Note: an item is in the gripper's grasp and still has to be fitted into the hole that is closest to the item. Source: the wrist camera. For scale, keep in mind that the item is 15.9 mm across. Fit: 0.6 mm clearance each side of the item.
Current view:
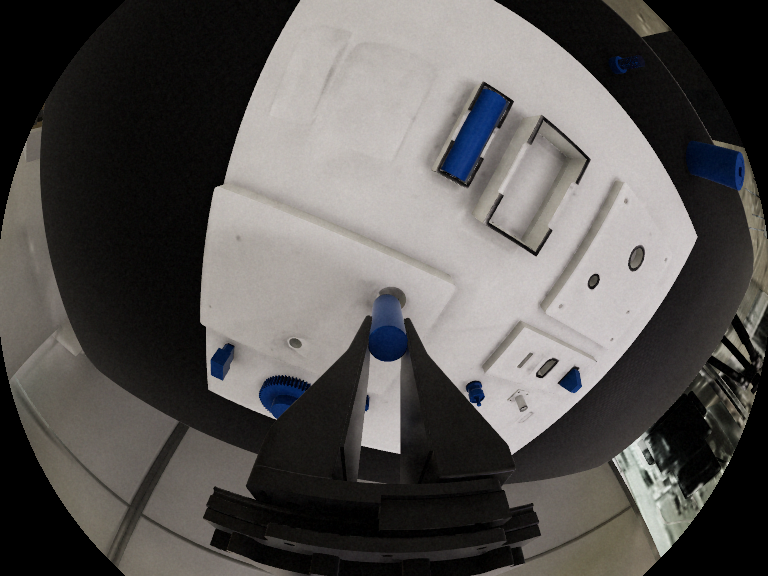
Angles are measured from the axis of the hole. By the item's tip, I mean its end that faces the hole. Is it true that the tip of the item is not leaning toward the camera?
Yes
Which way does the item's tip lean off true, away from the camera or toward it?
Away
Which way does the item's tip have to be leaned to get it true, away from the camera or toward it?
Toward
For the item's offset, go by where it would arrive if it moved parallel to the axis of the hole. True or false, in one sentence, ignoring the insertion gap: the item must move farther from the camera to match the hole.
False, it must not move farther from the camera.
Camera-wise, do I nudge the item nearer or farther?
nearer
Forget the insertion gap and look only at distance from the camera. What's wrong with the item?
Too far from the camera.
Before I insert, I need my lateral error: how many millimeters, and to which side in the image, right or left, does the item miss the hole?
2.5 mm, left
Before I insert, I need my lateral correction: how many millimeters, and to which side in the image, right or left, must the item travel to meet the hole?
2.5 mm, right
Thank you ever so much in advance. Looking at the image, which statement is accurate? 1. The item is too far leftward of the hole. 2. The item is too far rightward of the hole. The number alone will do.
1
